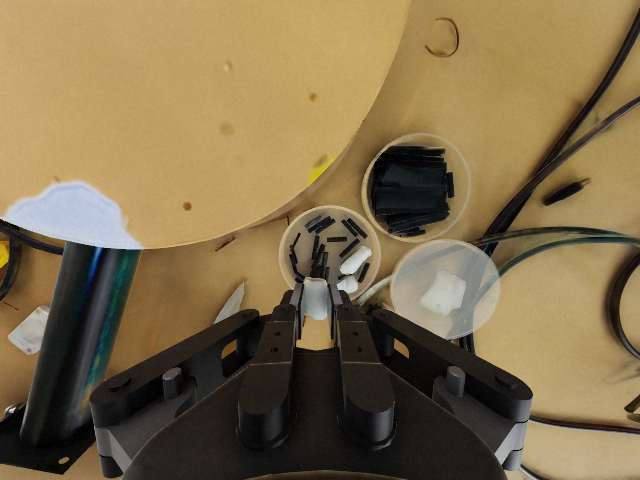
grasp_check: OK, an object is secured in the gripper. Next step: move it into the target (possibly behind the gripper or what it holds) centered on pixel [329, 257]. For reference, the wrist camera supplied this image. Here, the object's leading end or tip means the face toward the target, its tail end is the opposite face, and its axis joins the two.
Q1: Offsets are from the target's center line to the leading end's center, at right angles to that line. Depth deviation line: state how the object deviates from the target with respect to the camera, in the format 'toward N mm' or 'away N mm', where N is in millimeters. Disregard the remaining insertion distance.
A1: away 22 mm

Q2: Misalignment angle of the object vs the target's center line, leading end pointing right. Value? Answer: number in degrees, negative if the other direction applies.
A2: 0

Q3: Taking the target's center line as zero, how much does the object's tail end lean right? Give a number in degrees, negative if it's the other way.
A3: 0

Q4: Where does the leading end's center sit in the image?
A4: (315, 296)

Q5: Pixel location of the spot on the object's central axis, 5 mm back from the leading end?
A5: (315, 299)

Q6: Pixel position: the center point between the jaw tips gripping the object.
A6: (316, 299)

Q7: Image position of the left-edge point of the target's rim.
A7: (280, 263)

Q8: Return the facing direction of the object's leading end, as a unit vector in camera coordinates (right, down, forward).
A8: [-0.02, -0.15, 0.99]

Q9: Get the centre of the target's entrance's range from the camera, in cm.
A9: 18.0 cm

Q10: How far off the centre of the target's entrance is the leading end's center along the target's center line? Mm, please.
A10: Unclear when looking along the axis: roughly 23 to 42 mm. A look from the side would help.

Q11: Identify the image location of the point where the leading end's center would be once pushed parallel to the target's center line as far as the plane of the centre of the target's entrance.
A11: (315, 283)

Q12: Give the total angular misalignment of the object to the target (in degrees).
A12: 0 degrees
